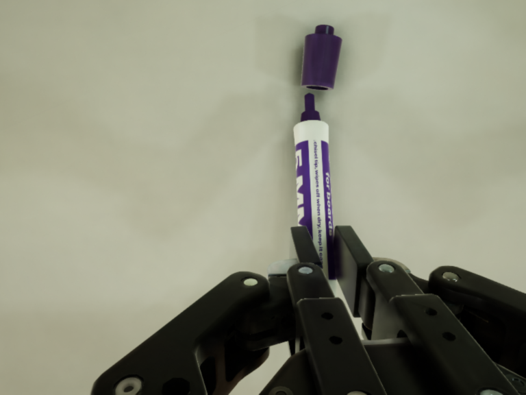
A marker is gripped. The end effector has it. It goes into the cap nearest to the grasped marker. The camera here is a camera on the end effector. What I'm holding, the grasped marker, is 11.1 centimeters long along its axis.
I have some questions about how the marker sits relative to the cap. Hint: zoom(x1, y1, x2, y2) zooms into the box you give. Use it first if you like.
zoom(270, 70, 370, 170)
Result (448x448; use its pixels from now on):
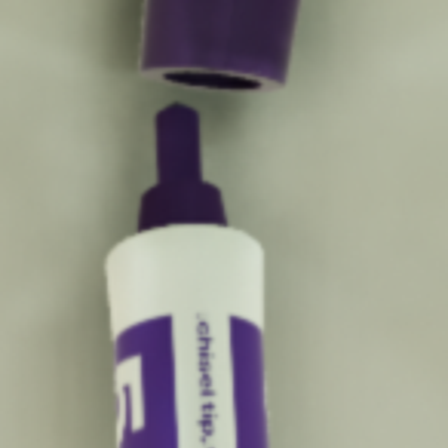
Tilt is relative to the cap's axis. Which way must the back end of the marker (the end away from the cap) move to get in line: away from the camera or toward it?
Away from the camera
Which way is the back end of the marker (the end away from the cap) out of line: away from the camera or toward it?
Toward it
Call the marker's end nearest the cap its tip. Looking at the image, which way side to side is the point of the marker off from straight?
Left
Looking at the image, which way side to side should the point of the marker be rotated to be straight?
Right
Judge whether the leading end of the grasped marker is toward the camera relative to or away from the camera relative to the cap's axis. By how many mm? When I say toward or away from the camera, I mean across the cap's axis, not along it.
Hard to tell from this view: probably between 5.0 mm toward and 5.0 mm away. I'd look again from closer, or from another side.
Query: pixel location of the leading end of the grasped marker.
(176, 101)
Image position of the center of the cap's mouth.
(212, 80)
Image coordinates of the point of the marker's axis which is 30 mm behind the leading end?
(188, 349)
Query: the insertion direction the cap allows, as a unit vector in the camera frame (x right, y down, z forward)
[0.11, -0.98, -0.14]
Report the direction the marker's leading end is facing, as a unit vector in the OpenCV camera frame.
[-0.01, -0.97, 0.25]
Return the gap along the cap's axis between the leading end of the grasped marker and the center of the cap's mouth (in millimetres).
2.6 mm
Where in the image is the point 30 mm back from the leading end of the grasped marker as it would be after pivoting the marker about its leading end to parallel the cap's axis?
(142, 367)
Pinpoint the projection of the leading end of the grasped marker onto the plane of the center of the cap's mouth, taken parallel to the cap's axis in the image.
(178, 77)
